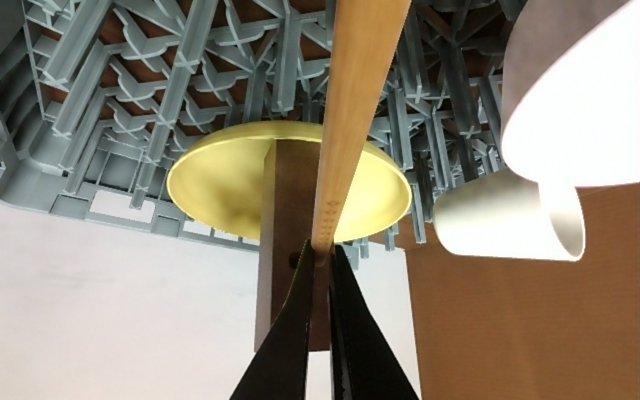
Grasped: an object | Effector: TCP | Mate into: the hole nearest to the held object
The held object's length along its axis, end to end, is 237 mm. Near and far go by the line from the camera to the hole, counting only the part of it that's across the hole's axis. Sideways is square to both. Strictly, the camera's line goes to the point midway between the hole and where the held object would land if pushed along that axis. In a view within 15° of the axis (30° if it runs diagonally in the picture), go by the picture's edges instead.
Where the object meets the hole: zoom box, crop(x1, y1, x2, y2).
crop(280, 210, 380, 310)
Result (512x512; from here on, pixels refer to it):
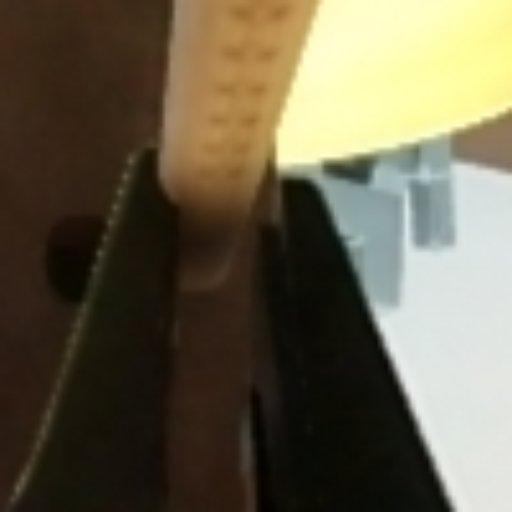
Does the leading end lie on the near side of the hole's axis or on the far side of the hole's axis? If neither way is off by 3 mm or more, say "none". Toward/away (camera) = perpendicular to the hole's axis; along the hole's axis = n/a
none
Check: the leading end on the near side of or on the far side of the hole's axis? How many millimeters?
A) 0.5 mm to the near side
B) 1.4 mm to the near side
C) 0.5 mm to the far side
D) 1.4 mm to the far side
D
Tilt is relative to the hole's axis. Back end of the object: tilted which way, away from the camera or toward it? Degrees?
Toward the camera, 18°
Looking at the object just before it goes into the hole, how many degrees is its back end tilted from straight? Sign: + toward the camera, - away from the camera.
+18°
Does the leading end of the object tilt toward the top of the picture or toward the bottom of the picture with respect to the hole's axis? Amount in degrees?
11° down
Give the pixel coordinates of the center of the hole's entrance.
(87, 259)
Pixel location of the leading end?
(190, 255)
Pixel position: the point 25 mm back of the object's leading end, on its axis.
(207, 180)
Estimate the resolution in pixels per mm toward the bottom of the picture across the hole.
9.9
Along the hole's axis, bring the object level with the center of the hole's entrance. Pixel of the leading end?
(122, 294)
